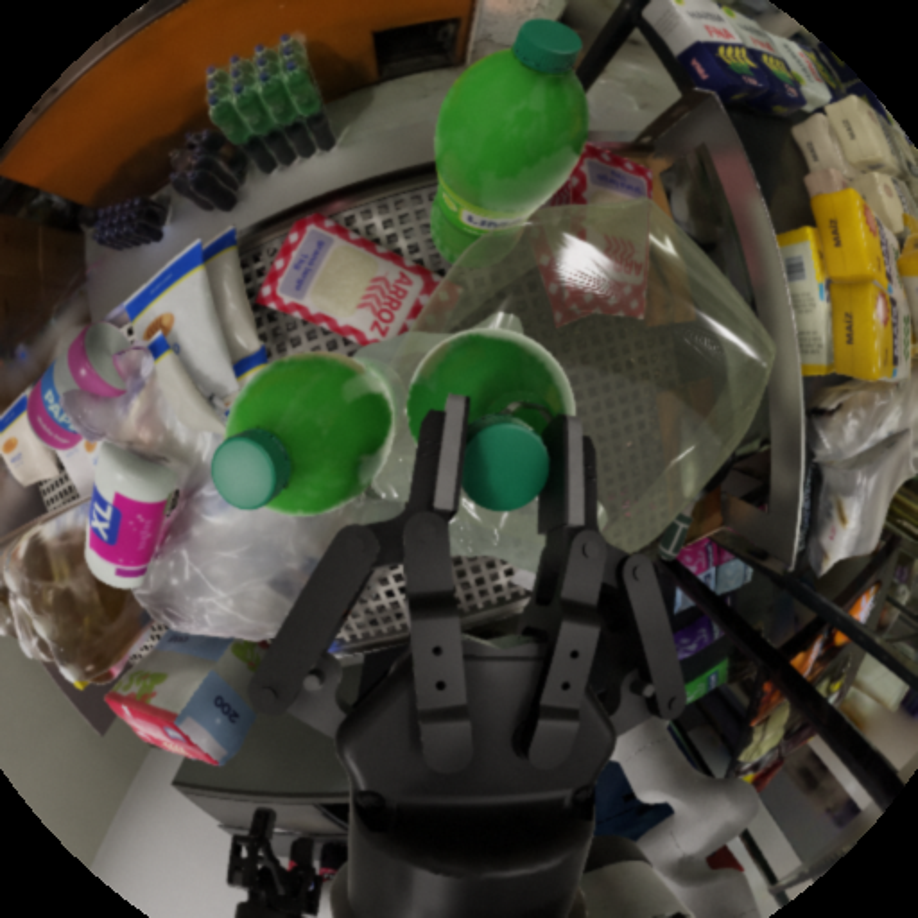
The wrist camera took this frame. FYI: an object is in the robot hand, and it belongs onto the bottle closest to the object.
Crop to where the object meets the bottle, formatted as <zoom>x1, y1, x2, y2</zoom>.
<zoom>370, 340, 610, 580</zoom>
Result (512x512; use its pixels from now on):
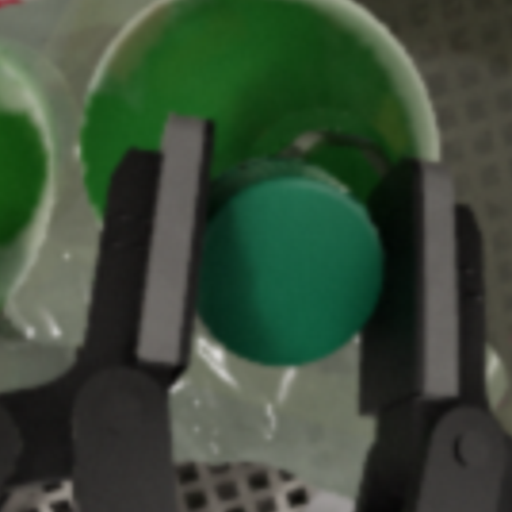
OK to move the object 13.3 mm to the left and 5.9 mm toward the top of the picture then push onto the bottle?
No. That move goes the wrong way. Move the object 13.3 mm to the right and 5.9 mm toward the top of the picture. Then push it straight on.
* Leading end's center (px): [272, 248]
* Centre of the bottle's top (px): [342, 207]
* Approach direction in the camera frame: [-0.09, -0.23, 0.97]
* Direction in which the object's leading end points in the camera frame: [-0.07, -0.26, 0.96]
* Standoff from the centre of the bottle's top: 4.9 mm
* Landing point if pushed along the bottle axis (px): [267, 242]
